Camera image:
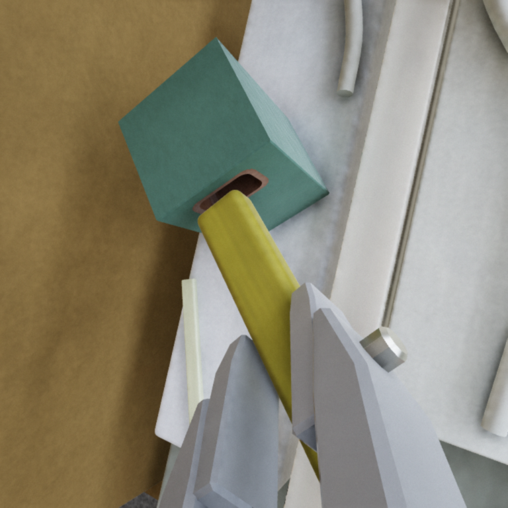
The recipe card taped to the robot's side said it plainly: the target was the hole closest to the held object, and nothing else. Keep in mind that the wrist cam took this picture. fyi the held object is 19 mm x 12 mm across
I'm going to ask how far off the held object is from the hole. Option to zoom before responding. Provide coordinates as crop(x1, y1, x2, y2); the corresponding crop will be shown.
crop(30, 120, 320, 410)
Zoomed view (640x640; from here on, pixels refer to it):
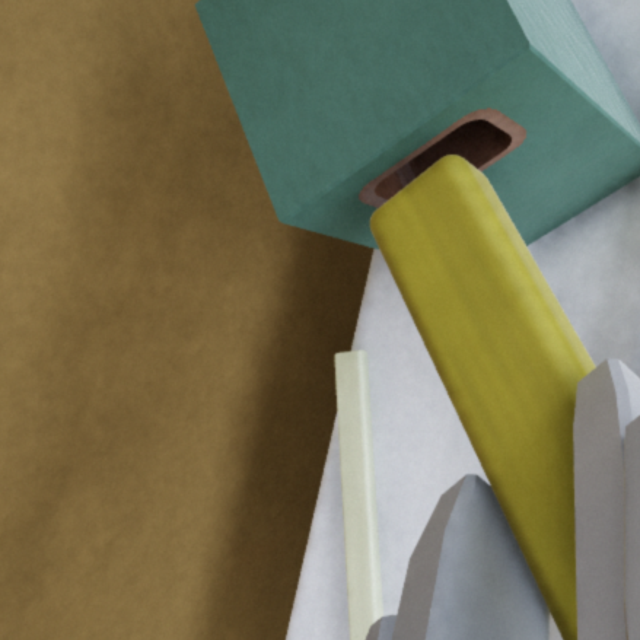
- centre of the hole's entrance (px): (444, 165)
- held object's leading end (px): (423, 192)
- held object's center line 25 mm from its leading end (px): (487, 315)
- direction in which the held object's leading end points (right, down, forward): [-0.41, -0.78, 0.48]
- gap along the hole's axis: 6 mm
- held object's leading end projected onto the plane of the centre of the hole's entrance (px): (409, 161)
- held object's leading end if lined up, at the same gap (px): (458, 195)
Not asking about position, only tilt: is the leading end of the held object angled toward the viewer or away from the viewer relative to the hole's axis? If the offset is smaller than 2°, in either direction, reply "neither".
away
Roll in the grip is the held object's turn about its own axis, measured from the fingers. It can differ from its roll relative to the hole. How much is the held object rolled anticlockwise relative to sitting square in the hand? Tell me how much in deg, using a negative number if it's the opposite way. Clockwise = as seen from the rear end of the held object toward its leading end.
-8
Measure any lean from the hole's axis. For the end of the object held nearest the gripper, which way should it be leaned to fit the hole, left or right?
left
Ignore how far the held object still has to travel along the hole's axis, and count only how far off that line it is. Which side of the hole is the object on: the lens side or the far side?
the lens side
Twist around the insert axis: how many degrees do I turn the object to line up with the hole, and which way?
2°, counterclockwise
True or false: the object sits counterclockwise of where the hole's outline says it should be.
False.
